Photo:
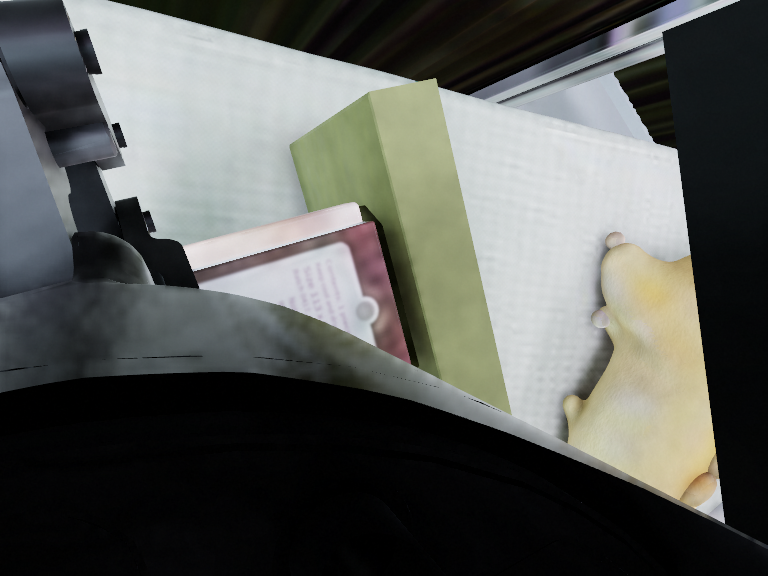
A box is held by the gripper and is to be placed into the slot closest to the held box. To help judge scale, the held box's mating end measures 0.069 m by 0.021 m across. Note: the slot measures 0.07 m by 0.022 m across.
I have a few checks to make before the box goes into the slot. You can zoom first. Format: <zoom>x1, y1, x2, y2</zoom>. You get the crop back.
<zoom>150, 110, 550, 510</zoom>
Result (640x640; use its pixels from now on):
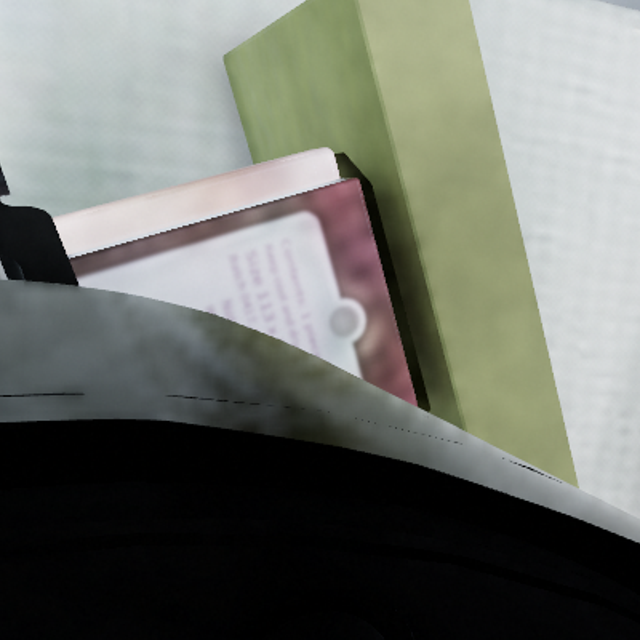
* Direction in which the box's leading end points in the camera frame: [0.87, -0.31, 0.38]
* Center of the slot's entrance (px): [382, 294]
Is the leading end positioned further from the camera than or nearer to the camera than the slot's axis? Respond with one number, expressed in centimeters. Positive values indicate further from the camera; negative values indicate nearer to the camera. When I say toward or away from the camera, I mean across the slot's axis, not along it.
-1.3
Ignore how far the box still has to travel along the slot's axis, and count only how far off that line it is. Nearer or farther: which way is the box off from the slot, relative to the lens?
Nearer
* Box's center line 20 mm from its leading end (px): [289, 327]
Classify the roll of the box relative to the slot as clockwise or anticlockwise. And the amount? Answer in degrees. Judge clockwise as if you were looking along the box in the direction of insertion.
0°
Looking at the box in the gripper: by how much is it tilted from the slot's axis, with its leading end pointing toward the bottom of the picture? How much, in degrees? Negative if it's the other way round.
0
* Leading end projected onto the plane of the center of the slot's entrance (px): [402, 286]
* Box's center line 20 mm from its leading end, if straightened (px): [289, 327]
